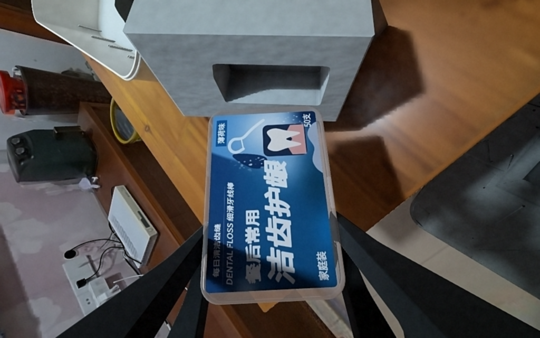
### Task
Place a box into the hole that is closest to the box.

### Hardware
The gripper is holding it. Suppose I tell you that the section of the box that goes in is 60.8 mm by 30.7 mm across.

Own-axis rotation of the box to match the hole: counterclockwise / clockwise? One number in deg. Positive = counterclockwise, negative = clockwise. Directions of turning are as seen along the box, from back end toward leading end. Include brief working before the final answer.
Across its leading end, its midline runs from (221, 123) to (309, 118)
Matched to the hole, that would run from (221, 124) to (309, 117)
So it's rolled about 1° clockwise
Final answer: 1
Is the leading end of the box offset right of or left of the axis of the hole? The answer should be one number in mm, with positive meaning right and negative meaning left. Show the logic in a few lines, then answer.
Leading end at (265, 120), hole at (270, 86)
Gap along the axis ≈ 18.2 mm
Pushed straight in, it lands at (267, 94)
Its miss has a component of 2.3 px left
Scale that way ≈ 1.69 px/mm
Offset = 2.3 / 1.69 = 1.4 mm
Final answer: -1.4
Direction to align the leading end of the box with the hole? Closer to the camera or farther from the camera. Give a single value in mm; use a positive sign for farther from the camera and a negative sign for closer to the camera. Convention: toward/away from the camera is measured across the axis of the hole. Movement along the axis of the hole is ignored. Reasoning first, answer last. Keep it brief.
Leading end at (265, 120), hole at (270, 86)
Gap along the axis ≈ 18.2 mm
Pushed straight in, it lands at (267, 94)
Its miss has a component of 8.1 px farther from the camera
Scale that way ≈ 1.1 px/mm
Offset = 8.1 / 1.1 = 7.4 mm
Final answer: -7.4
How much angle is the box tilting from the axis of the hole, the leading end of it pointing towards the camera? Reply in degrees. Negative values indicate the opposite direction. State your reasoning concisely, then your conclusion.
If it were straight, the box would be seen about 59° from end-on
It's seen about 58° from end-on
Its back end leans 59 - 58 = 1° closer to the camera, so its leading end points farther from the camera
Final answer: -1
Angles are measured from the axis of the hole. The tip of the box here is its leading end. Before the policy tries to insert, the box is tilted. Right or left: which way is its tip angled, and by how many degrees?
Left, 7 degrees
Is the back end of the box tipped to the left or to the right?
right
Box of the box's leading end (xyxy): [215, 102, 313, 135]
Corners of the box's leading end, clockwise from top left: (215, 108), (313, 102), (306, 131), (226, 135)
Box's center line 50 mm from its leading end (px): (269, 206)
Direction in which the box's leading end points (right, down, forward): [-0.06, -0.94, 0.34]
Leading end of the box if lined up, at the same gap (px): (268, 114)
